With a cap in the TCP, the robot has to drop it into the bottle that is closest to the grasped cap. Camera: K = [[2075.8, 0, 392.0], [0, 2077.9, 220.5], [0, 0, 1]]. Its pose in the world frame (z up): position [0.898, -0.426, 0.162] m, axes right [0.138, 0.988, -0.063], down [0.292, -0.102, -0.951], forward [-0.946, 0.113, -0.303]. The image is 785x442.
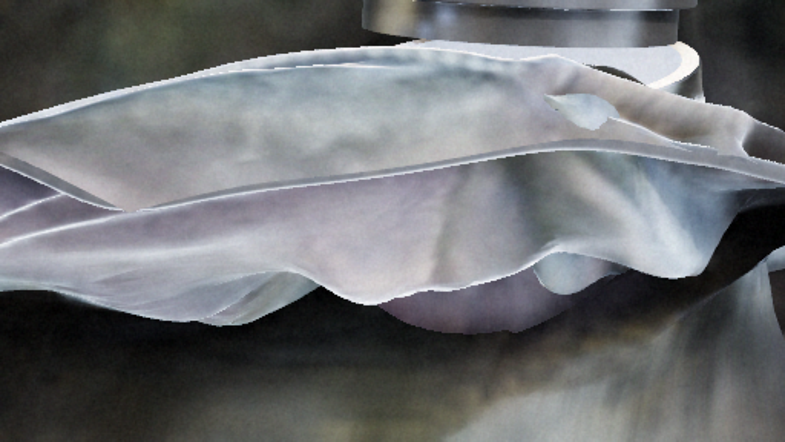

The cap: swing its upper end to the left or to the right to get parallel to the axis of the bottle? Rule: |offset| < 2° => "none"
left
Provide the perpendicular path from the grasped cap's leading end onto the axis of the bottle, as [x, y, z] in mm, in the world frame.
[0.8, 0.5, 0.0]
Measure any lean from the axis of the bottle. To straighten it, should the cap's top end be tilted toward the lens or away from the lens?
Toward the lens, 8 degrees.
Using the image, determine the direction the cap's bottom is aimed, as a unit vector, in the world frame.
[0.13, -0.13, -0.98]
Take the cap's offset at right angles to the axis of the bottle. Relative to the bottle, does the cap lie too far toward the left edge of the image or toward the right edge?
It lies too far toward the left edge.
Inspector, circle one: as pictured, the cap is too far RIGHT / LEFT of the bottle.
Left
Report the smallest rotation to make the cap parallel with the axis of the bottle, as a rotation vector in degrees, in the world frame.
[7, 7, 0]
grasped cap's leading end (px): (518, 33)
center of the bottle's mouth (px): (523, 65)
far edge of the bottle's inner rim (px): (521, 30)
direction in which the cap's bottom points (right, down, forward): [-0.04, 0.99, 0.16]
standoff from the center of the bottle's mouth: 7 mm
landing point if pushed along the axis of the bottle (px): (520, 64)
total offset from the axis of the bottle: 1 mm
